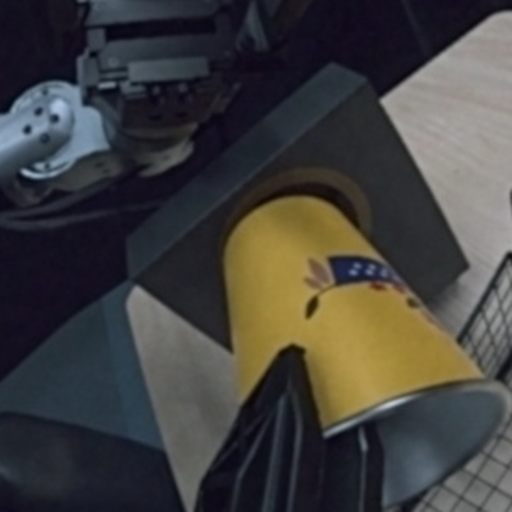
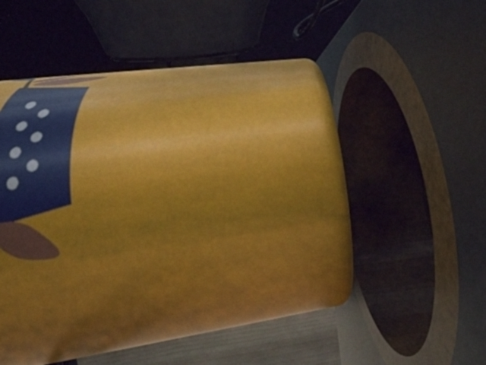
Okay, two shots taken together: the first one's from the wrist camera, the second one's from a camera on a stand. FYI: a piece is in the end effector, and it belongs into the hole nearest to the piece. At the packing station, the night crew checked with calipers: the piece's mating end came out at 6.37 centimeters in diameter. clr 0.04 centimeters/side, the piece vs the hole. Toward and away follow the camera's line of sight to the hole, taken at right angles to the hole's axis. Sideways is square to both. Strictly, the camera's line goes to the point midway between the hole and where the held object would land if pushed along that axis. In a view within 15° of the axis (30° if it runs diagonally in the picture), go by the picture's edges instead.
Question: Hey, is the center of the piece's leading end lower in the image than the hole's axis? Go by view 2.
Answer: no
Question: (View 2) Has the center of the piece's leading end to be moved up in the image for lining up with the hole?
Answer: no
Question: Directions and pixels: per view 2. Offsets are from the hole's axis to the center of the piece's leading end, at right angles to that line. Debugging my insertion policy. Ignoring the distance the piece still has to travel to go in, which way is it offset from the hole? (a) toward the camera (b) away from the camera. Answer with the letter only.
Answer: b
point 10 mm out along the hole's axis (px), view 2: (328, 213)
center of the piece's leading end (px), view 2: (330, 179)
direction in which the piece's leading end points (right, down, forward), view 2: [0.98, -0.14, -0.12]
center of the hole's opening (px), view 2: (370, 208)
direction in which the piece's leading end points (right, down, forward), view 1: [-0.22, -0.51, 0.83]
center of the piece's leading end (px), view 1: (287, 250)
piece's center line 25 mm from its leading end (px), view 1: (303, 286)
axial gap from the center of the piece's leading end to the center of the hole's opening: 7.5 mm
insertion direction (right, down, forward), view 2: [0.99, -0.13, -0.03]
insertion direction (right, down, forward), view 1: [-0.28, -0.44, 0.85]
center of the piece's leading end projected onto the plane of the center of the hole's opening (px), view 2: (360, 176)
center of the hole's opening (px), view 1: (299, 243)
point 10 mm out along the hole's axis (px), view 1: (306, 255)
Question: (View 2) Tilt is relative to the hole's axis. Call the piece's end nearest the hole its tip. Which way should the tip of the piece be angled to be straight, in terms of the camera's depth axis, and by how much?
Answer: Away from the camera, 5°
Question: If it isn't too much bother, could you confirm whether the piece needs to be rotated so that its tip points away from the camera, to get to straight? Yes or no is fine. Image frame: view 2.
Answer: Yes
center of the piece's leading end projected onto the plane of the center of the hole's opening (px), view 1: (282, 241)
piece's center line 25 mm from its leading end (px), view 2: (232, 193)
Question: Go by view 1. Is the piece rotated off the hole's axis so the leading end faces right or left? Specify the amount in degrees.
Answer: 5° right
